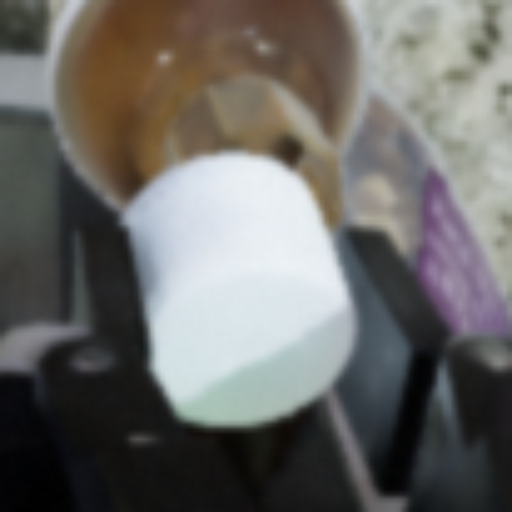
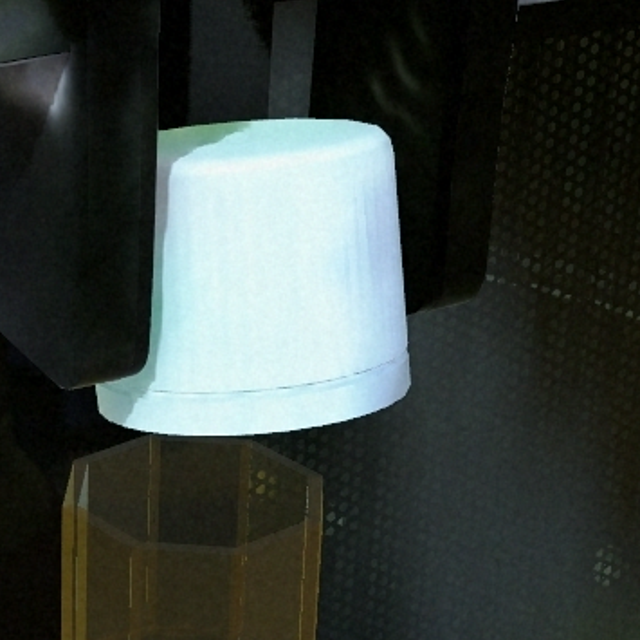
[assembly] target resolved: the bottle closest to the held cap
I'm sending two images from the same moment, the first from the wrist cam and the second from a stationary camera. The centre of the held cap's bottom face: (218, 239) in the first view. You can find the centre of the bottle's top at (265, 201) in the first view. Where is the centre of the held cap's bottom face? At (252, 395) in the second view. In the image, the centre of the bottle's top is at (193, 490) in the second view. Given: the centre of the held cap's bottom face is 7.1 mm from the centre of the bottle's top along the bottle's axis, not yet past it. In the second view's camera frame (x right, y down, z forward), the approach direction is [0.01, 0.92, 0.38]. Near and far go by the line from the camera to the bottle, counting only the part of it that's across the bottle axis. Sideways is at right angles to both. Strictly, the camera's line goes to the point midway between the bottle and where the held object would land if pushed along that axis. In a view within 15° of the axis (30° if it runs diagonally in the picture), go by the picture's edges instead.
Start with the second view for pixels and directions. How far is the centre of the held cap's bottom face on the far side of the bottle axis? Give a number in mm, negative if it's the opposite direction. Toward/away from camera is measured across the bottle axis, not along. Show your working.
The second view: leading end at (252, 395), bottle at (193, 490)
The first view: leading end at (218, 239), bottle at (265, 201)
Let g be the gap along the axis, d the offset away from the second view's camera, and s the offset to the right in the second view
s ≈ 5.2 mm
In the second view it looks 9.4 mm out along the axis: 0.89 g + 0.45 d - 0.01 s = 9.4
In the first view it looks -8.4 mm across the axis (right is positive): -0.86 d - 0.51 s = -8.4
Solving: g = 7.2 mm, d = 6.7 mm
=> 6.7

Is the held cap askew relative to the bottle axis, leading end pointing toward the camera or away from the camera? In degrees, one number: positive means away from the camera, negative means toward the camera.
-11

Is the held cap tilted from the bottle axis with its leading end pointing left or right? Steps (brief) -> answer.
Leading end at (252, 395)
20 mm back along its center line: (235, 189)
If it were straight, that would be at (261, 197)
The difference has a component of 25.5 px left
At about 10.79 px/mm, that's 25.5 / 10.79 = 2.4 mm
Its rear end leans asin(2.4 / 20) = 7° that way, so its leading end points right
=> Right

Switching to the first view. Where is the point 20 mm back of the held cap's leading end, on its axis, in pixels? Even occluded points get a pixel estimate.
(235, 333)

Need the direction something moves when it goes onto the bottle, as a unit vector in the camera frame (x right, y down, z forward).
[0.03, -0.36, 0.93]

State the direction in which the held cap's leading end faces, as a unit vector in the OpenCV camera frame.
[0.04, -0.56, 0.83]

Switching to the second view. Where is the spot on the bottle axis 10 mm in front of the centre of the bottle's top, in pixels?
(197, 394)

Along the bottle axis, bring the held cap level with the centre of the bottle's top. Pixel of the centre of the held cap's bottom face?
(249, 462)

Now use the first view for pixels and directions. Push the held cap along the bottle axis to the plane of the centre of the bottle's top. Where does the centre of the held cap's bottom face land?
(212, 218)

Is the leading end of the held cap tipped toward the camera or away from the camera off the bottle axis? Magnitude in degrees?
Toward, 12 degrees

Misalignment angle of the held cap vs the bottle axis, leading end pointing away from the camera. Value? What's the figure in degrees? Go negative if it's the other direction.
-12
